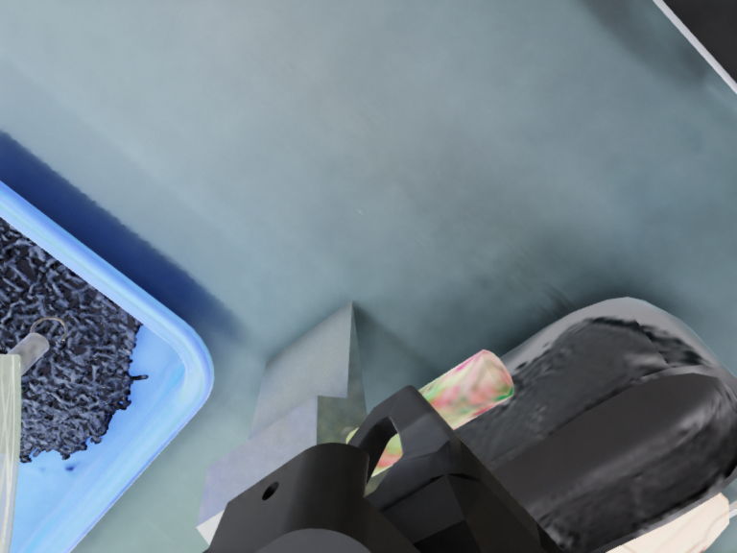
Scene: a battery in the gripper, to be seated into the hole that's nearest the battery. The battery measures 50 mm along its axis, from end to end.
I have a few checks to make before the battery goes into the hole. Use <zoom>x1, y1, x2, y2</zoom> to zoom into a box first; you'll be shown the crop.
<zoom>300, 330, 520, 550</zoom>
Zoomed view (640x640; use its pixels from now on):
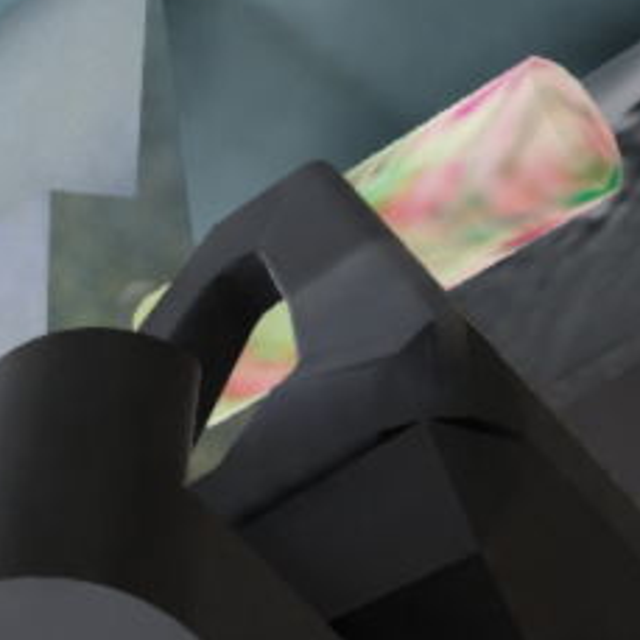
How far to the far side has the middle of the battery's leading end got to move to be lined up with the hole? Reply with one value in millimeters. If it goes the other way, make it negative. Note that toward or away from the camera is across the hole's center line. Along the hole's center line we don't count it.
+3
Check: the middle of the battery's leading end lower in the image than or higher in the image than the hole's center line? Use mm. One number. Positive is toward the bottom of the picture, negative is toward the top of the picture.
+1
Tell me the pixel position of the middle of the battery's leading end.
(171, 365)
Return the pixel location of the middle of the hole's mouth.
(171, 353)
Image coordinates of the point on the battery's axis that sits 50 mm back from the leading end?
(584, 116)
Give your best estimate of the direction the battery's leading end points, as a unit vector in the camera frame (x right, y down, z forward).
[-0.75, 0.56, 0.36]
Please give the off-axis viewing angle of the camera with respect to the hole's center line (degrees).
59°
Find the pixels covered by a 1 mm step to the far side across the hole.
5.0
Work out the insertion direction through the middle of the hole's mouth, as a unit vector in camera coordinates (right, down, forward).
[-0.75, 0.55, 0.36]
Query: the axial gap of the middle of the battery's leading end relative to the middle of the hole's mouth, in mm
1 mm
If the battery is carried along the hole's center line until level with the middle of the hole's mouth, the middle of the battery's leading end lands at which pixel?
(163, 370)
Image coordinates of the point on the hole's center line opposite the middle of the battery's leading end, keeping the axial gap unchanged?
(179, 348)
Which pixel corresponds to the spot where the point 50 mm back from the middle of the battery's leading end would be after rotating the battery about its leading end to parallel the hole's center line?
(586, 118)
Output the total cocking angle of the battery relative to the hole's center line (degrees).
0°
